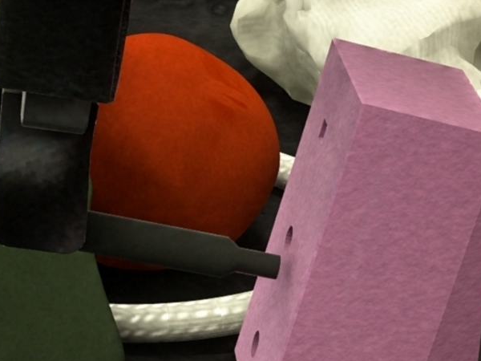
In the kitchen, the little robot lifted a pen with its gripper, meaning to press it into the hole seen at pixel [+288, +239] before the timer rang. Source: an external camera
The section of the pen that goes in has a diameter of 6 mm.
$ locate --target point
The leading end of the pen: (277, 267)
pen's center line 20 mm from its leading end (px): (196, 252)
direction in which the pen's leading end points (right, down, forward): [0.98, 0.19, 0.11]
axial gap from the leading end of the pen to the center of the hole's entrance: 3 mm
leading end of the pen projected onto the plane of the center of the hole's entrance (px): (288, 269)
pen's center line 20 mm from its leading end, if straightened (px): (198, 249)
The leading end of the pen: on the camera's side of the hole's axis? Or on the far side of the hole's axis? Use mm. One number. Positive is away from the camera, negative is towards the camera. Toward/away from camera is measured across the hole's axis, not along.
-7
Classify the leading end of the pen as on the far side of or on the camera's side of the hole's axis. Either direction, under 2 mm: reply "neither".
camera's side
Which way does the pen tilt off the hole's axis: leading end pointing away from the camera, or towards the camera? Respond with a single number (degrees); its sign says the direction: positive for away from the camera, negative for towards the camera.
-4
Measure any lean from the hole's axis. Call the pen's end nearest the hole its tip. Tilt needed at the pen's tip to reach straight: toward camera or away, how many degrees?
Away, 4°
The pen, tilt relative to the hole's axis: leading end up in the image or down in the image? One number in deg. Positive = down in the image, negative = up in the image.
-2
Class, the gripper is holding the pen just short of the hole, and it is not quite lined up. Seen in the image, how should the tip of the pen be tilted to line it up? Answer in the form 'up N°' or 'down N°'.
down 2°
